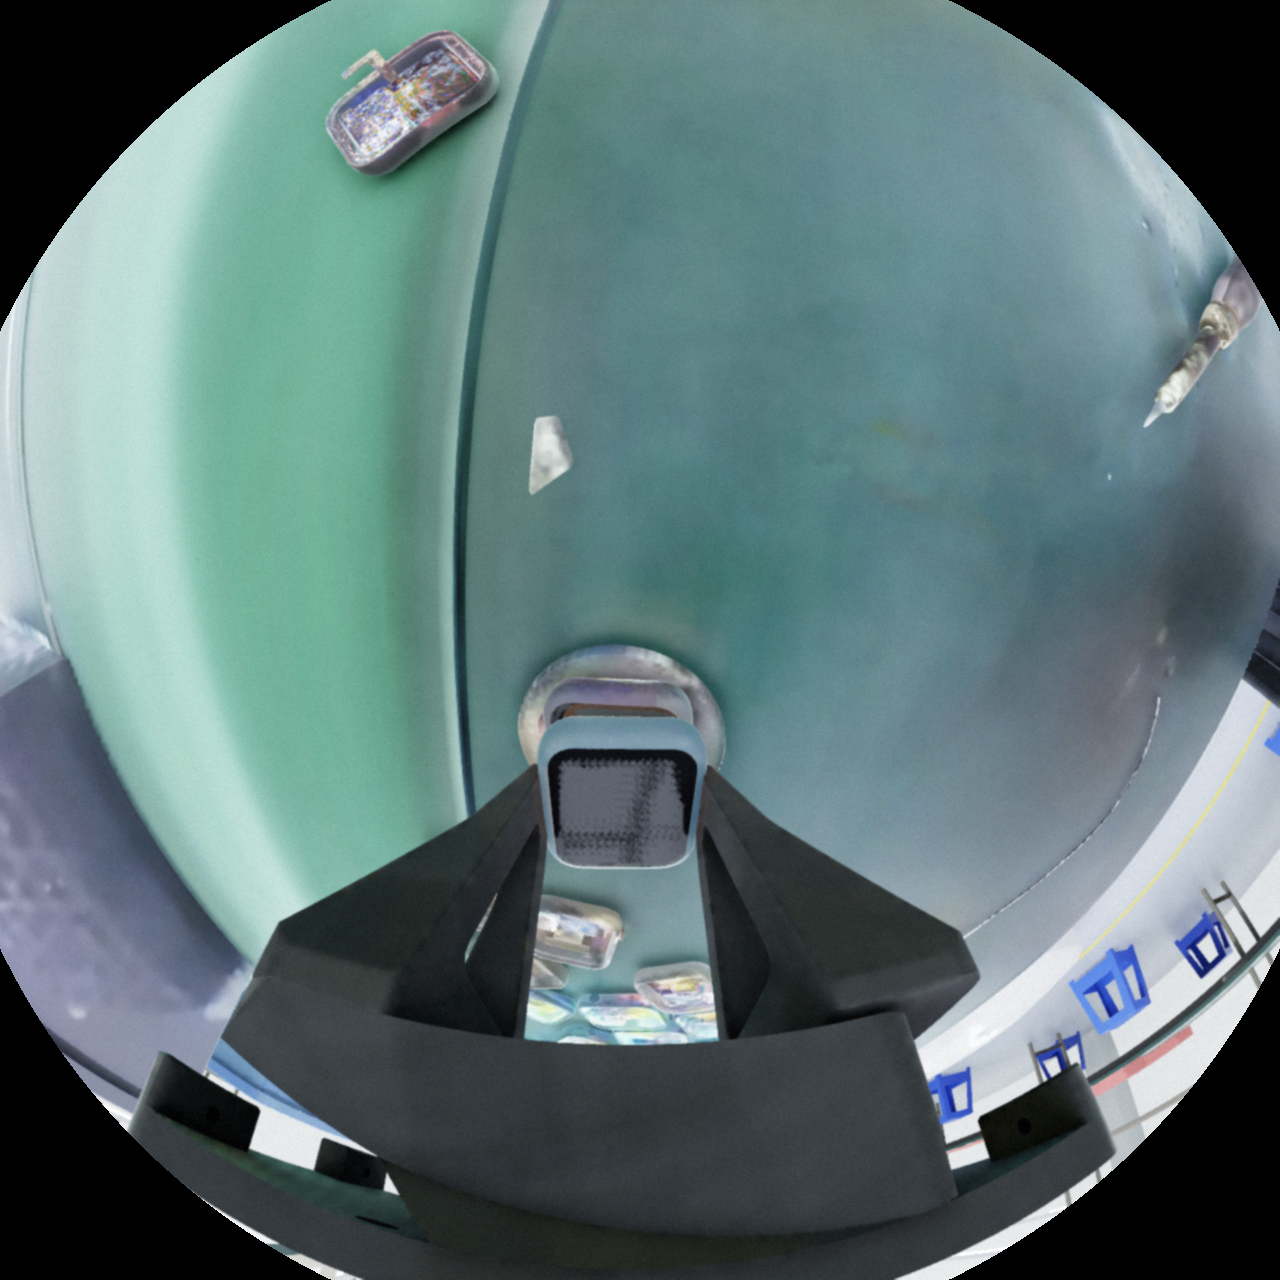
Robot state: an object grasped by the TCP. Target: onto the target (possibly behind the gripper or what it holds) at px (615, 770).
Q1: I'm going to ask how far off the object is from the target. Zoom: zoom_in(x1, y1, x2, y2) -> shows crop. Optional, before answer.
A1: zoom_in(490, 590, 760, 860)
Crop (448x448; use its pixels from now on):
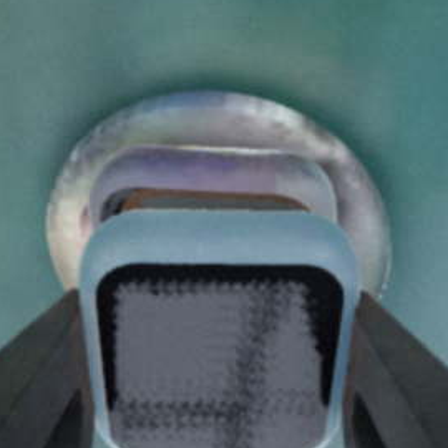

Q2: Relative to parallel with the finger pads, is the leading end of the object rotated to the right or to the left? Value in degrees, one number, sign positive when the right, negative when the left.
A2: -1

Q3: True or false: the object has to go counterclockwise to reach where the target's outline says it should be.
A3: True.

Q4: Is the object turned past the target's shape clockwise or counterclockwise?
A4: clockwise

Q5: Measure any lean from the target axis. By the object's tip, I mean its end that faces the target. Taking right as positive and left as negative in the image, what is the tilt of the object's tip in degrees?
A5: -8°

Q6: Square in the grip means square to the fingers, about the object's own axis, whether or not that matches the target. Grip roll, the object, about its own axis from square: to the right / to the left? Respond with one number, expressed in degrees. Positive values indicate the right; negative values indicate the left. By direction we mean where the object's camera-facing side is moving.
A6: 1

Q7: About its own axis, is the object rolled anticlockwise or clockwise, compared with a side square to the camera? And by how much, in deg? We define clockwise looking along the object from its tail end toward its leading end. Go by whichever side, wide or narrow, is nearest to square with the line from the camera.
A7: Clockwise, 1 degree

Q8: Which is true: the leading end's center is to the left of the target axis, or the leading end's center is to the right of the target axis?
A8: Right

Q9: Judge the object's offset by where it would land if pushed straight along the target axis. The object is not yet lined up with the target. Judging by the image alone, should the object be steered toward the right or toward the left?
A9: Toward the left

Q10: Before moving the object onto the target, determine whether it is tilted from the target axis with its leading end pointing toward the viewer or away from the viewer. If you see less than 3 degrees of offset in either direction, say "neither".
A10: neither

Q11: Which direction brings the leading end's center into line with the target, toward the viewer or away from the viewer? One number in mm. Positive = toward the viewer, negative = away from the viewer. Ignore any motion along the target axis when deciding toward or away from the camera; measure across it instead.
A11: -1
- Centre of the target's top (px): (209, 298)
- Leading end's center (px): (218, 330)
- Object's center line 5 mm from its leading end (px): (218, 353)
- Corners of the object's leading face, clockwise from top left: (80, 203), (359, 206), (329, 425), (103, 424)
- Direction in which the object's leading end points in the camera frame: [-0.04, -0.42, 0.91]
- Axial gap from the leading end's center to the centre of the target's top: 7 mm
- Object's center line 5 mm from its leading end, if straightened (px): (213, 353)
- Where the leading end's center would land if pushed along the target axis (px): (223, 299)
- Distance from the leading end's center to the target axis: 2 mm
